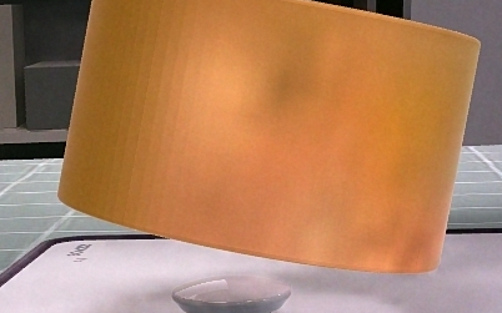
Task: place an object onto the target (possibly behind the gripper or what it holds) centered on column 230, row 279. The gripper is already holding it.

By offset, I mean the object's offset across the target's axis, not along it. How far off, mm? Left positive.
-4.4 mm
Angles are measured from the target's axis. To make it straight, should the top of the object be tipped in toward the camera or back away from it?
It should be tipped 3 degrees in toward the camera.
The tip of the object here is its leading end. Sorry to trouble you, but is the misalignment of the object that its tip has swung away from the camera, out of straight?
No
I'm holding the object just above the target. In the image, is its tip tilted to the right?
No
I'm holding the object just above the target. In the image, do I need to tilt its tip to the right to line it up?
Yes
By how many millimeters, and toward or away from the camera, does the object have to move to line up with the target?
3.4 mm toward the camera.
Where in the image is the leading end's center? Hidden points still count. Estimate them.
(246, 231)
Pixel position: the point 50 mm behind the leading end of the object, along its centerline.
(283, 31)
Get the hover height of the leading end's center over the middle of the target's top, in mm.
11.3 mm
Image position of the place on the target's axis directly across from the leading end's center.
(229, 233)
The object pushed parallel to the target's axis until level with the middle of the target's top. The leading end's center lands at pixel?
(248, 276)
